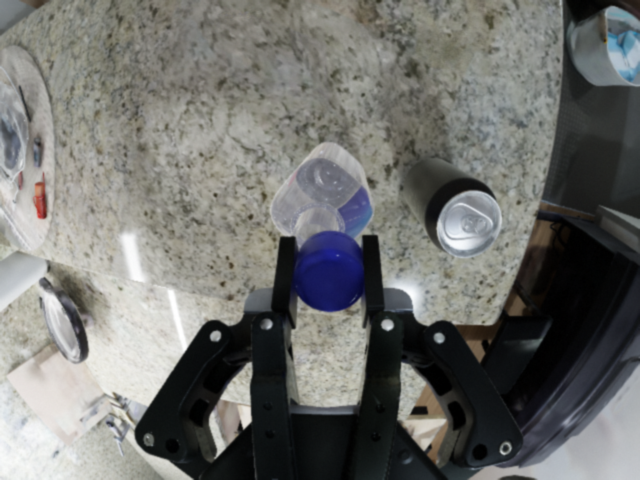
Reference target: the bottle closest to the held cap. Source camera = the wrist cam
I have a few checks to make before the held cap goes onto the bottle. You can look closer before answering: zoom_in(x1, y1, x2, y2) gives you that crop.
zoom_in(260, 170, 430, 340)
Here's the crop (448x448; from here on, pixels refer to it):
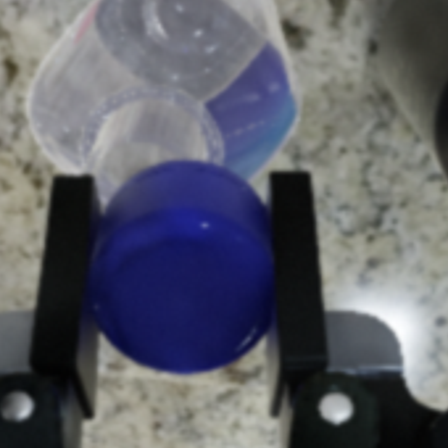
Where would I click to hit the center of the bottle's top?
[141, 191]
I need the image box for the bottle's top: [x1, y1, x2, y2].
[79, 133, 204, 246]
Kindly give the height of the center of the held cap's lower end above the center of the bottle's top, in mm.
18.4
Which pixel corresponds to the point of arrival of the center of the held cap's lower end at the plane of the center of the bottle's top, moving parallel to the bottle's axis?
[190, 195]
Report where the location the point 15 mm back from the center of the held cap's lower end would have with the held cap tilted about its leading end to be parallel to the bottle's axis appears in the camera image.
[181, 283]
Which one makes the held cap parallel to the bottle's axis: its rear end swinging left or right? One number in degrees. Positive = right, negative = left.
-1
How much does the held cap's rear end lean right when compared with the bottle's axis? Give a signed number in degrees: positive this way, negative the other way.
1
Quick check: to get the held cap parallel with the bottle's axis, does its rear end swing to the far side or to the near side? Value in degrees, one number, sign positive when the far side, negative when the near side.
1
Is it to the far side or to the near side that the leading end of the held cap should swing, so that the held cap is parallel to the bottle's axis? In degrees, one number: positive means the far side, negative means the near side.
-1
